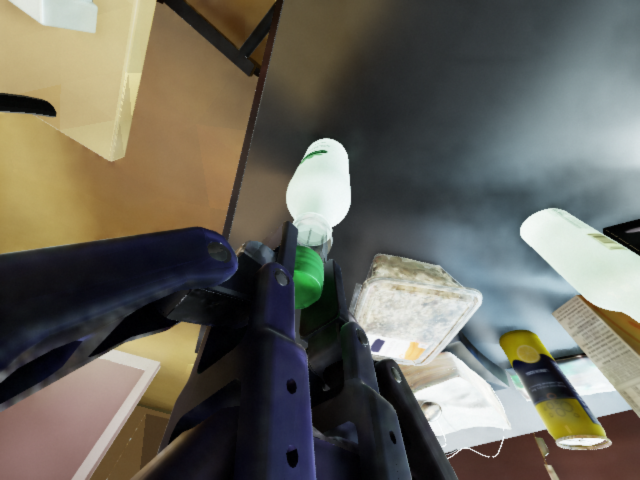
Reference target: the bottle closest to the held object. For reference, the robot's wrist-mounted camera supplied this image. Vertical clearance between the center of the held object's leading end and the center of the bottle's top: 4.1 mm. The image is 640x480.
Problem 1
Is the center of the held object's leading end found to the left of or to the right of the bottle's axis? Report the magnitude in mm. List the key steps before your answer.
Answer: Leading end at [297, 265], bottle at [305, 260]
Gap along the axis ≈ 4.1 mm
Pushed straight on, it lands at [298, 259]
Its miss has a component of 6.9 px left
Scale that way ≈ 1.97 px/mm
Offset = 6.9 / 1.97 = 3.5 mm
Answer: 3.5 mm left
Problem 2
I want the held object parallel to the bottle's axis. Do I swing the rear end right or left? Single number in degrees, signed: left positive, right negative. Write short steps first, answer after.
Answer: Leading end at [297, 265]
10 mm back along its center line: [295, 279]
If it were straight, that would be at [293, 279]
The difference has a component of 1.6 px right
At about 2.19 px/mm, that's 1.6 / 2.19 = 0.7 mm
Its rear end leans asin(0.7 / 10) = 4° that way, so its leading end points left
Answer: 4
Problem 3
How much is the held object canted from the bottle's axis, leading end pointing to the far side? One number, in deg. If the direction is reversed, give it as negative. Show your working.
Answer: If it were straight, the held object would be seen about 44° from end-on
It's seen about 41° from end-on
Its rear end leans 44 - 41 = 3° to the near side, so its leading end points to the far side
Answer: 3
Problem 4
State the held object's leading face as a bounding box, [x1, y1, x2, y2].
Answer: [271, 244, 323, 283]
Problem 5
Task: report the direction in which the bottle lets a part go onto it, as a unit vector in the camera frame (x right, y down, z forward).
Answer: [0.09, -0.59, 0.80]
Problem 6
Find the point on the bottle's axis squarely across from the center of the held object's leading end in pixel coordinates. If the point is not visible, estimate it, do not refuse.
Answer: [304, 265]
